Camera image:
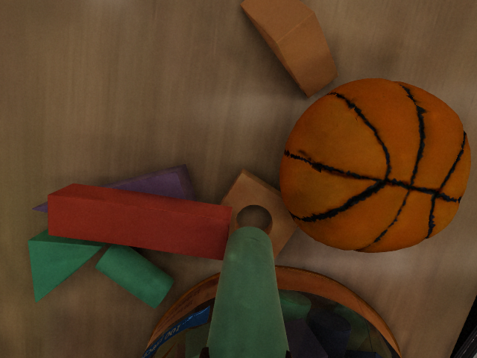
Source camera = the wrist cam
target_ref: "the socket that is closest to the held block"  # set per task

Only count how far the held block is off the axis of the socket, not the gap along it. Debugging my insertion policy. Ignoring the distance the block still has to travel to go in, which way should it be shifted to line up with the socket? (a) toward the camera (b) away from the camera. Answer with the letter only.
b
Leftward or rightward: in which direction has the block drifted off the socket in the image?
Leftward
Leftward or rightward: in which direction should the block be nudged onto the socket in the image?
Rightward
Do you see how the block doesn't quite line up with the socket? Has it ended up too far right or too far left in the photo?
It's ended up too far left.
